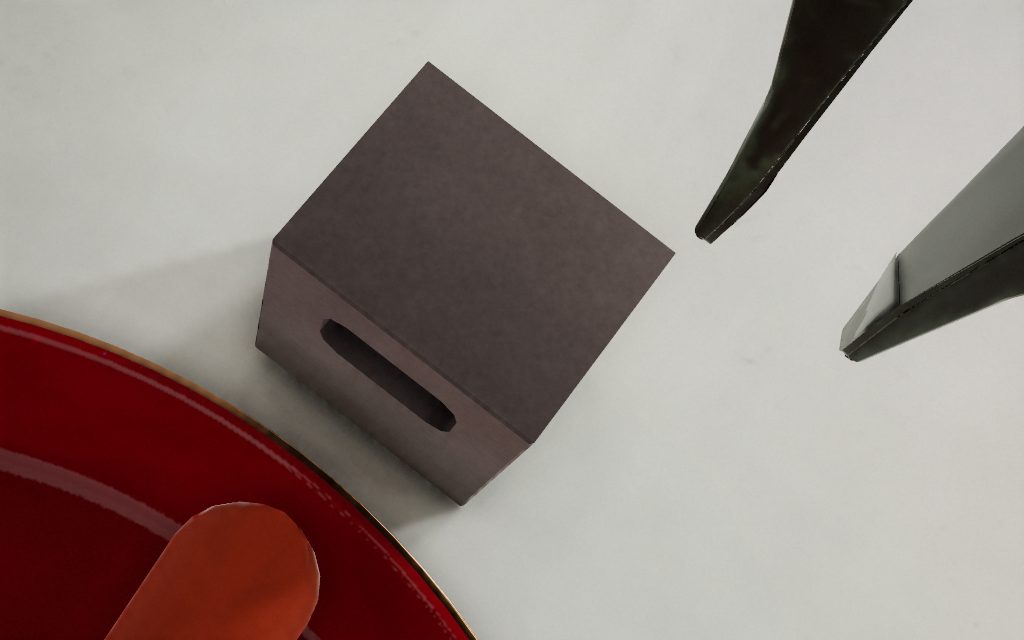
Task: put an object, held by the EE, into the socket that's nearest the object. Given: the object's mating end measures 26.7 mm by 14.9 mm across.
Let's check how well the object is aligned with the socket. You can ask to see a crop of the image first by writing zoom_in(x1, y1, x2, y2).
zoom_in(20, 140, 520, 640)
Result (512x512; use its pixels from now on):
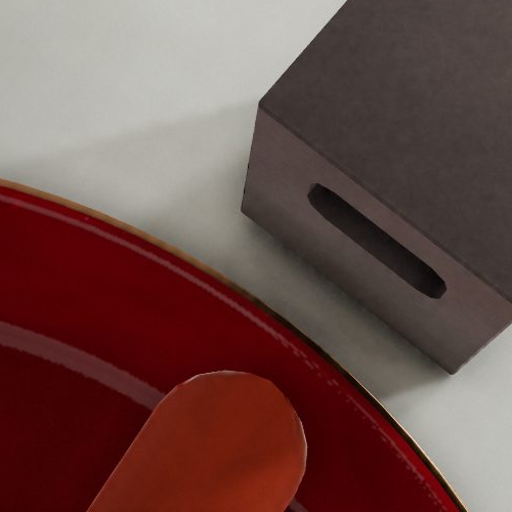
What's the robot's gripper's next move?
Tilt the object's back end 4° to the left, pivoting on its leading end. Twist it 2° clockwise, as seen from its back end. Move the object 1.4 mm to the left and 4.3 mm nearer to the camera. Then guide it straight in.
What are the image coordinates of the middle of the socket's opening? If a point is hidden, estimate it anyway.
[376, 242]
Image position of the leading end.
[269, 387]
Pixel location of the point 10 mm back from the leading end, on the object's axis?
[235, 438]
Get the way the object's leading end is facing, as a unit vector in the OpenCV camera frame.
[0.52, -0.79, 0.32]
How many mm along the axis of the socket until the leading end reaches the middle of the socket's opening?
30.1 mm
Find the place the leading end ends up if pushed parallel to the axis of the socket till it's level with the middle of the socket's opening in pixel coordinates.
[378, 252]
